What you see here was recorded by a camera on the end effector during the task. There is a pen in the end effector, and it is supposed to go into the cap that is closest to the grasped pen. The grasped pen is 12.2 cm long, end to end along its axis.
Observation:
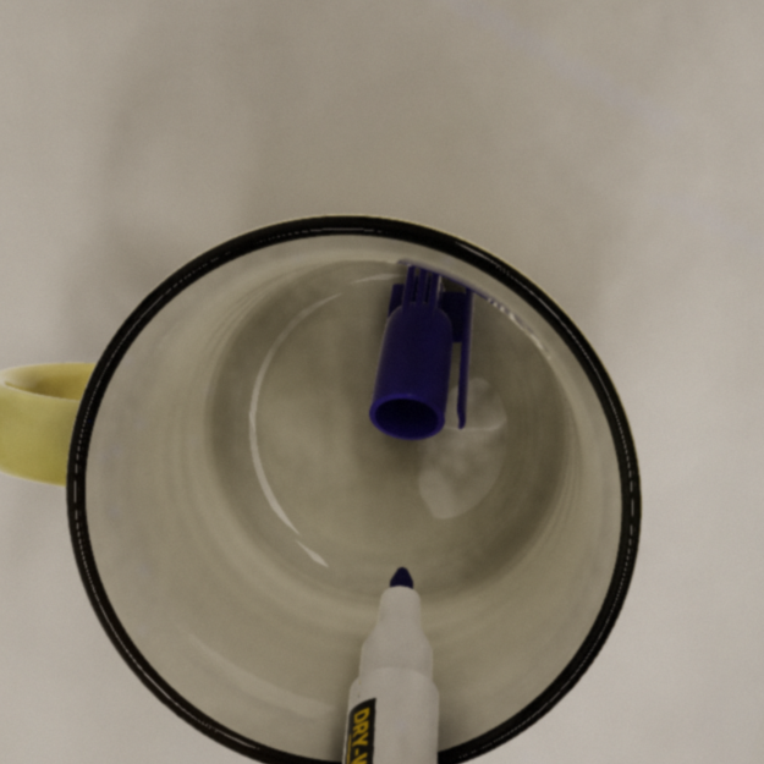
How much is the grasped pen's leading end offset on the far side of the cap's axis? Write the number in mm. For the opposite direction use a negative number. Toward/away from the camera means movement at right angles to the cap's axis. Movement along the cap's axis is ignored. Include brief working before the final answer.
Leading end at (402, 568), cap at (406, 418)
Gap along the axis ≈ 32.9 mm
Pushed straight in, it lands at (420, 429)
Its miss has a component of 8.9 px to the far side
Scale that way ≈ 2.87 px/mm
Offset = 8.9 / 2.87 = 3.1 mm
Answer: 3.1

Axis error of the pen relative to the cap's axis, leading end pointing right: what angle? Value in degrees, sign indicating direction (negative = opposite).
-3

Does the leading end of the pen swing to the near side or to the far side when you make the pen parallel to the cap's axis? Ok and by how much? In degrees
14° to the near side

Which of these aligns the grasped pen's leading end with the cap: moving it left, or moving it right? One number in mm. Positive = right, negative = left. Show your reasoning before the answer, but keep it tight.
Leading end at (402, 568), cap at (406, 418)
Gap along the axis ≈ 32.9 mm
Pushed straight in, it lands at (420, 429)
Its miss has a component of 15.5 px right
Scale that way ≈ 4.83 px/mm
Offset = 15.5 / 4.83 = 3.2 mm
Answer: -3.2

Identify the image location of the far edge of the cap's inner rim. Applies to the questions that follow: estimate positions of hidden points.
(404, 437)

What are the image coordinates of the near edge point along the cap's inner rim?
(409, 399)

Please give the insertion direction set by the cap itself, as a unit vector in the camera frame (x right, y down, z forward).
[0.10, -0.78, 0.62]

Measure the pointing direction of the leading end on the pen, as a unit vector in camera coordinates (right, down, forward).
[0.02, -0.61, 0.79]

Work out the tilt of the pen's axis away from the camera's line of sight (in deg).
48

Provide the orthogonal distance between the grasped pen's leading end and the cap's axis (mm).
4.5

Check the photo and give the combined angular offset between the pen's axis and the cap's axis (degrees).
14
